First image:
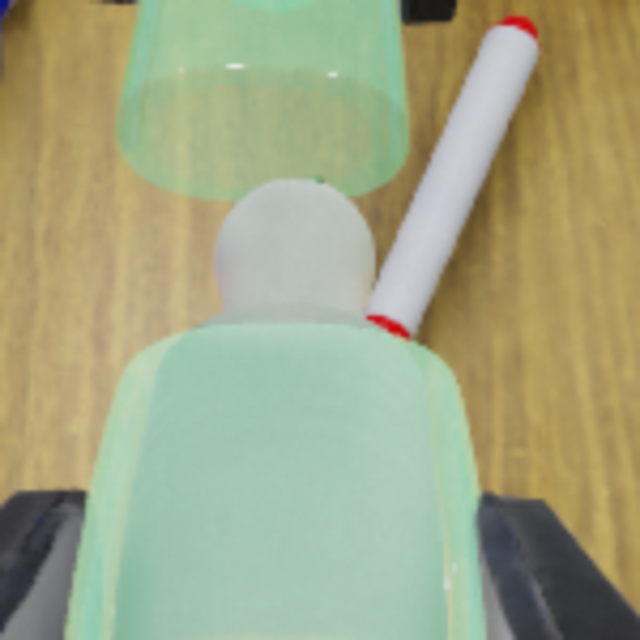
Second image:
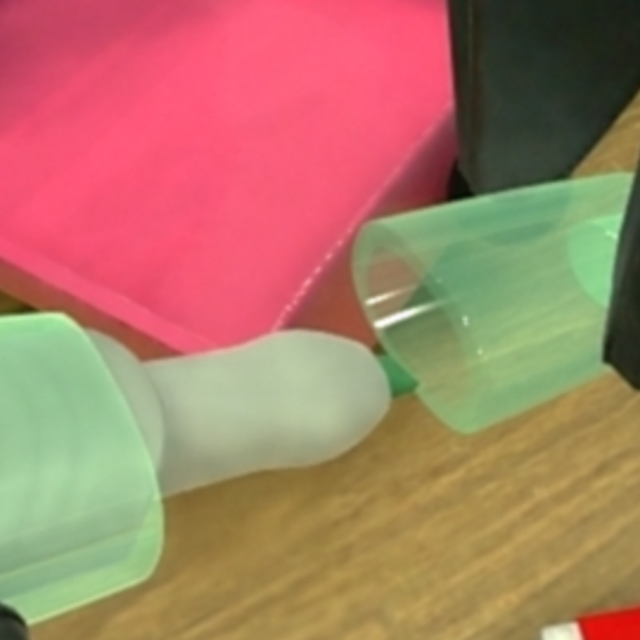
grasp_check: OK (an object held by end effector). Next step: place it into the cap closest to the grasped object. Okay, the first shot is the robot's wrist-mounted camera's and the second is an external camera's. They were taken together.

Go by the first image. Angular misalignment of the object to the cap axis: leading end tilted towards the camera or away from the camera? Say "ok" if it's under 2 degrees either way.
away
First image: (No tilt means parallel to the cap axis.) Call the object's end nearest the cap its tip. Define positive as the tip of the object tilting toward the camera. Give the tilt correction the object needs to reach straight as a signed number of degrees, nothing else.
10
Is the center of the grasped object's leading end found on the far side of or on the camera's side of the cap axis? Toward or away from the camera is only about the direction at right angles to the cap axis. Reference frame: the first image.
far side
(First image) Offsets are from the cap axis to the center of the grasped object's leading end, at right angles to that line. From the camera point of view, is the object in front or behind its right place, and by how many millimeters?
Behind, 3 mm
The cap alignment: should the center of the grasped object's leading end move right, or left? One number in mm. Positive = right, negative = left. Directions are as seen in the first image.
-3
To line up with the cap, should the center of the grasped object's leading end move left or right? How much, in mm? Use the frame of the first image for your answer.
3 mm left
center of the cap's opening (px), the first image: [263, 138]
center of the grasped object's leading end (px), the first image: [298, 181]
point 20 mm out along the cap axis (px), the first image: [254, 296]
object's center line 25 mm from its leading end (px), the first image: [292, 341]
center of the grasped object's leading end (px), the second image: [408, 372]
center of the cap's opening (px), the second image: [414, 325]
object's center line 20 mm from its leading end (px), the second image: [236, 410]
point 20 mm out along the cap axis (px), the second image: [236, 383]
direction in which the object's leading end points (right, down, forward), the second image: [0.78, -0.11, 0.61]
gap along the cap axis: 2 mm
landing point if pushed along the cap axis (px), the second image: [424, 367]
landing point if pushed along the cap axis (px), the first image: [299, 167]
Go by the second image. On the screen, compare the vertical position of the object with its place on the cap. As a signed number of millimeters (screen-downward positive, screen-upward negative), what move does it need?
-4 mm
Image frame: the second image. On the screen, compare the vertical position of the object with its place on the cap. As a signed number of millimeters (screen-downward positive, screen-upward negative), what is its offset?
+4 mm
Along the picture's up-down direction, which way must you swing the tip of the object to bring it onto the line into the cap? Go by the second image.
Upward
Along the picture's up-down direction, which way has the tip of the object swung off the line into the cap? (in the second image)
Downward
